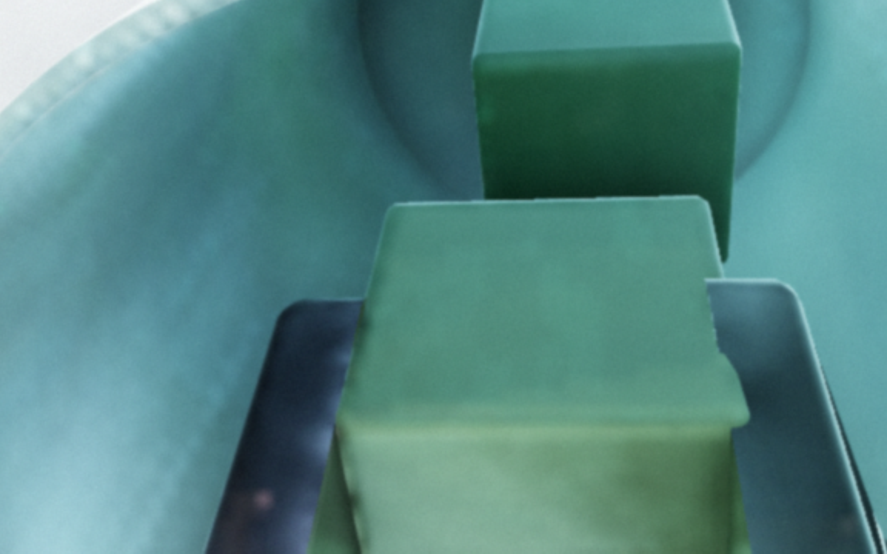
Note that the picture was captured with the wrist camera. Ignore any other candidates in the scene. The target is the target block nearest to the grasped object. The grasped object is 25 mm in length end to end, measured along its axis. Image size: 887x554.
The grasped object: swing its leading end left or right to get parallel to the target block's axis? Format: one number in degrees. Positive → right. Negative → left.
1
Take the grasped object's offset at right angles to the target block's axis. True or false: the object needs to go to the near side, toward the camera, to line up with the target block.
True
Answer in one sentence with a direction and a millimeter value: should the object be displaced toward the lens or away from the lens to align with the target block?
It should be displaced 2.5 mm toward the lens.
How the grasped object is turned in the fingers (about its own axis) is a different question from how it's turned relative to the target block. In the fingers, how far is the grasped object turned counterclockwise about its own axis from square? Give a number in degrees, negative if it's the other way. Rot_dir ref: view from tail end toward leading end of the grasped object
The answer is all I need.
0
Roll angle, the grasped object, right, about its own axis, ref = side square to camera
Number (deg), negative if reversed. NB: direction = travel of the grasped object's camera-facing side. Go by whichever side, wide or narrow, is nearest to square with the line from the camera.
-3
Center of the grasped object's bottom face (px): (549, 319)
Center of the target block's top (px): (606, 170)
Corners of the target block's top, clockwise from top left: (468, 57), (745, 45), (730, 271), (487, 275)
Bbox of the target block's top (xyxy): [468, 45, 745, 275]
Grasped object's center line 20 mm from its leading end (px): (546, 499)
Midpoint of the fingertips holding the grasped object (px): (544, 390)
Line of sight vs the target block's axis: 30°
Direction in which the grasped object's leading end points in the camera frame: [0.09, -0.57, 0.82]
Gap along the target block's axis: 21.0 mm
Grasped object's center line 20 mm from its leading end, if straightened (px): (543, 497)
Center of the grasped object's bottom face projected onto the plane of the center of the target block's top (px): (554, 191)
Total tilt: 1°
